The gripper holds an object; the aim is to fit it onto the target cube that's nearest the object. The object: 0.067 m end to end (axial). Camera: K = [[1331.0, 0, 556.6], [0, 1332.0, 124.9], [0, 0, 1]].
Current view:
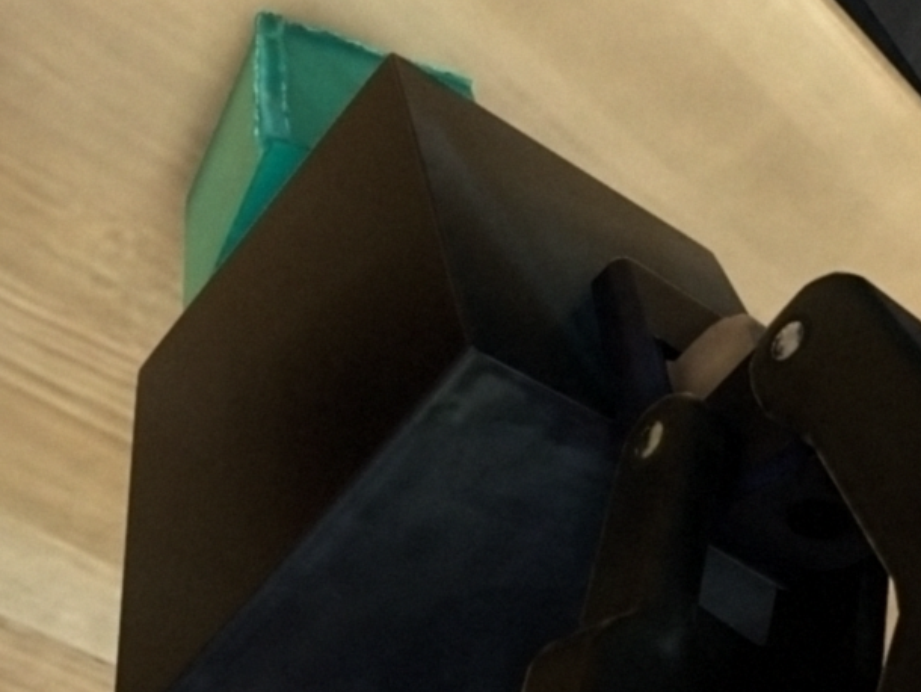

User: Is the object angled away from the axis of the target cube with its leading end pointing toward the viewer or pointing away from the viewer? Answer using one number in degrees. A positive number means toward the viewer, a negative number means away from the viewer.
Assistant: -1
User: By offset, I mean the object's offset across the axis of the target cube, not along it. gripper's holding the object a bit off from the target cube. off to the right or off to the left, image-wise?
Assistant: to the right
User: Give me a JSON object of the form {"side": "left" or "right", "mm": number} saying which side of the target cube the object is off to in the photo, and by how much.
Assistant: {"side": "right", "mm": 13.5}
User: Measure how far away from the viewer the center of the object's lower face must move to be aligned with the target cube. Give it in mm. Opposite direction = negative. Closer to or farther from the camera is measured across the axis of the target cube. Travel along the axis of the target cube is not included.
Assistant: 5.5
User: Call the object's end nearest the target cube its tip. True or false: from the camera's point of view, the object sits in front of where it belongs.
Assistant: True
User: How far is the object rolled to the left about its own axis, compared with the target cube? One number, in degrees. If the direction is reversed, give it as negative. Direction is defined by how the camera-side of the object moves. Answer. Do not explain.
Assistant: -14
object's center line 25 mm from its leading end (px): (459, 413)
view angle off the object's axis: 38°
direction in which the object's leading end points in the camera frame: [-0.22, -0.48, 0.85]
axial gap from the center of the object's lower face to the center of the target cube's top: 20.7 mm
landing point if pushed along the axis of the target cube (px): (417, 234)
